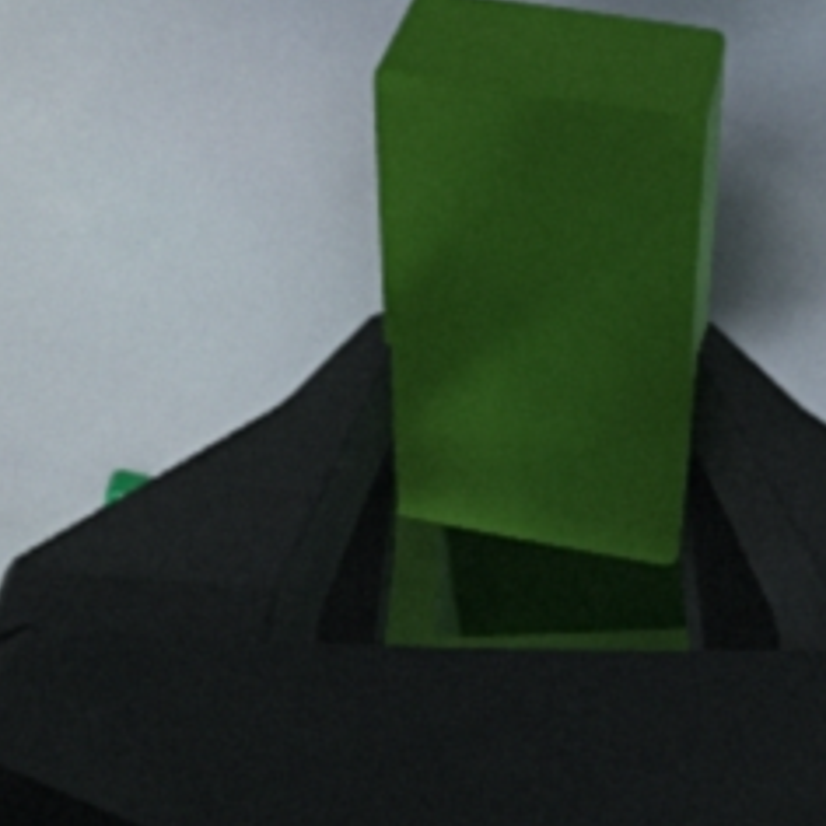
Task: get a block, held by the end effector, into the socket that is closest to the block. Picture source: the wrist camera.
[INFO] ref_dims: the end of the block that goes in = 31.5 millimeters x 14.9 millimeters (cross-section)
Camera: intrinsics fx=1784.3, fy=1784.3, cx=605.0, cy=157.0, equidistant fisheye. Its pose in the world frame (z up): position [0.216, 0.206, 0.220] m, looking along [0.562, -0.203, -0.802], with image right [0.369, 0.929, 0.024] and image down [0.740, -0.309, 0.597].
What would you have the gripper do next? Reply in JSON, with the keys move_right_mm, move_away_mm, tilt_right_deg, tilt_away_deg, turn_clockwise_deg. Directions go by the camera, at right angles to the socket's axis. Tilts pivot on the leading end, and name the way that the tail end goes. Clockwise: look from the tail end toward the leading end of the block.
{"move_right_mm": 4.1, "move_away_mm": 9.2, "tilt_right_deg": -6, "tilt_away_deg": 1, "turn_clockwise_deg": -11}
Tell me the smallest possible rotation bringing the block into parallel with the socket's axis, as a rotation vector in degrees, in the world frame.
[0, -1, 6]
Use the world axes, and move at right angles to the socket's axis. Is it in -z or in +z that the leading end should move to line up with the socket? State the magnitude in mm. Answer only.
-z, 9.5 mm
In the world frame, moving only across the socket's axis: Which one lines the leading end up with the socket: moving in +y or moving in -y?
+y
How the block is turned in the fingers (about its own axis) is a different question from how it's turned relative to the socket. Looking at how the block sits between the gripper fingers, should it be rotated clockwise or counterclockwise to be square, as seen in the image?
Counterclockwise
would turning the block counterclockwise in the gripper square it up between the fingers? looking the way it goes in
yes
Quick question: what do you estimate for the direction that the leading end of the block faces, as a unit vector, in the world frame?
[0.90, -0.43, -0.02]
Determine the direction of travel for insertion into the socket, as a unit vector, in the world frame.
[0.94, -0.33, 0.00]
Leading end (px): (546, 493)
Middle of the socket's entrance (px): (588, 567)
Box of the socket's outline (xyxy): [433, 498, 747, 638]
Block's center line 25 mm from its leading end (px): (558, 326)
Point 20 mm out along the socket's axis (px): (579, 454)
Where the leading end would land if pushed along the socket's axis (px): (559, 628)
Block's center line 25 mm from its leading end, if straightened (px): (530, 323)
